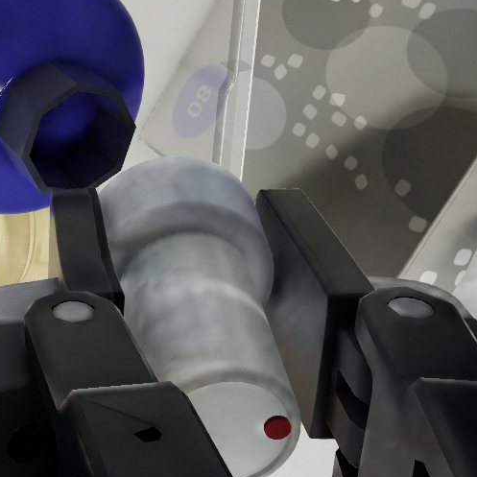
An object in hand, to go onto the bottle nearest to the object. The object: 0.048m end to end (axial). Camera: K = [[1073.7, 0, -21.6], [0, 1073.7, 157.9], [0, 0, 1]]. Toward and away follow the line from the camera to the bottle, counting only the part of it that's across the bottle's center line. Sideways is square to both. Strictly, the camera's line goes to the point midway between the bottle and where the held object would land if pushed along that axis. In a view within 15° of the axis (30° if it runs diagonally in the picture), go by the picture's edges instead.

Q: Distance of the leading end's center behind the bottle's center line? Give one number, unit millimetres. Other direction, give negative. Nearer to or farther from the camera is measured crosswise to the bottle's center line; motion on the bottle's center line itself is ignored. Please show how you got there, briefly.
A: Leading end at (169, 232), bottle at (80, 142)
Gap along the axis ≈ 26.4 mm
Pushed straight on, it lands at (92, 164)
Its miss has a component of 24.0 px away from the viewer
Scale that way ≈ 4.42 px/mm
Offset = 24.0 / 4.42 = 5.4 mm
Answer: 5.4
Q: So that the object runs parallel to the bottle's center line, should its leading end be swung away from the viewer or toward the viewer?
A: Toward
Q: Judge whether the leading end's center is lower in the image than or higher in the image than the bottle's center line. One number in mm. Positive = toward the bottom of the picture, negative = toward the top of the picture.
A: 1.7
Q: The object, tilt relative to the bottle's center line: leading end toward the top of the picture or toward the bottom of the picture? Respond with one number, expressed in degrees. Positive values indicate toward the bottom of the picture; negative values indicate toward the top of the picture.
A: -16
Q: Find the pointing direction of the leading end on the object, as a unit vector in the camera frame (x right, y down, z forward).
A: [-0.02, -0.45, 0.89]
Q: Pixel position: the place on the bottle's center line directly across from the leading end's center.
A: (157, 208)
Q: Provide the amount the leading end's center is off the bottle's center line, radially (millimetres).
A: 5.7
